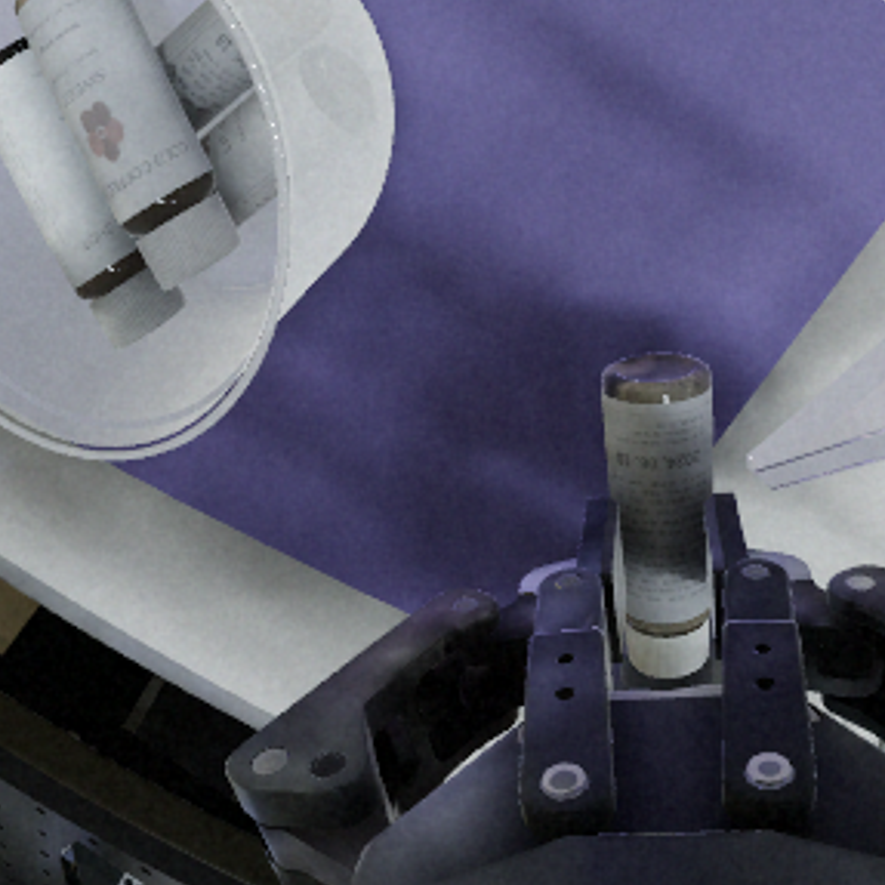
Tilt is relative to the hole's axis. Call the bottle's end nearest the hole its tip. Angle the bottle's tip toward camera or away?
away

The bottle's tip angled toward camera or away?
toward
